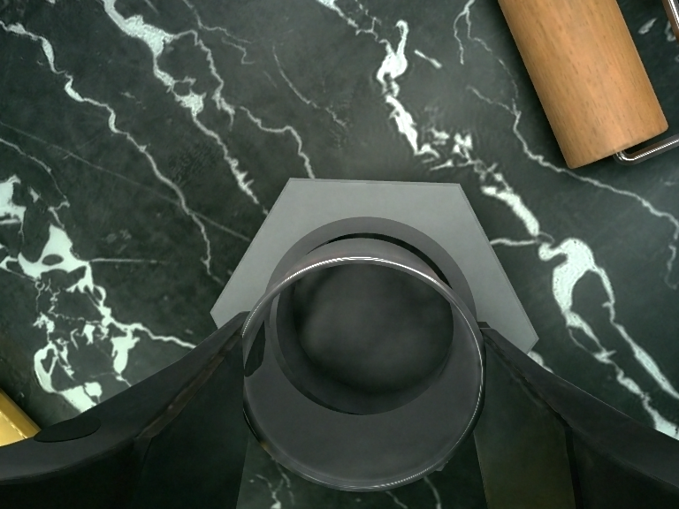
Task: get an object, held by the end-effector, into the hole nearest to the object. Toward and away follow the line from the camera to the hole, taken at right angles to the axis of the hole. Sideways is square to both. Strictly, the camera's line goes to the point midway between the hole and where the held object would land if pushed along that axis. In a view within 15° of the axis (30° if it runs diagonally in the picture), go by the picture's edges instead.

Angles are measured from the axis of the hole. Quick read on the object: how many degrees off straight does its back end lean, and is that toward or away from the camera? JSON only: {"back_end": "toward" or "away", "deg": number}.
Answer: {"back_end": "away", "deg": 2}
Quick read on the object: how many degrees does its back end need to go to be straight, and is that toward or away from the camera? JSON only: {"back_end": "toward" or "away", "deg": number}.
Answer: {"back_end": "toward", "deg": 2}
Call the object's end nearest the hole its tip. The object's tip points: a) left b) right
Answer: a
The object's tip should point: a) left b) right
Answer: b
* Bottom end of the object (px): (360, 330)
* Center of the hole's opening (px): (365, 325)
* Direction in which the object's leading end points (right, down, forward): [0.05, -0.19, 0.98]
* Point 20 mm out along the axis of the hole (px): (356, 341)
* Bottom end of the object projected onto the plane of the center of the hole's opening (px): (363, 324)
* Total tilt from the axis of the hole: 9 deg
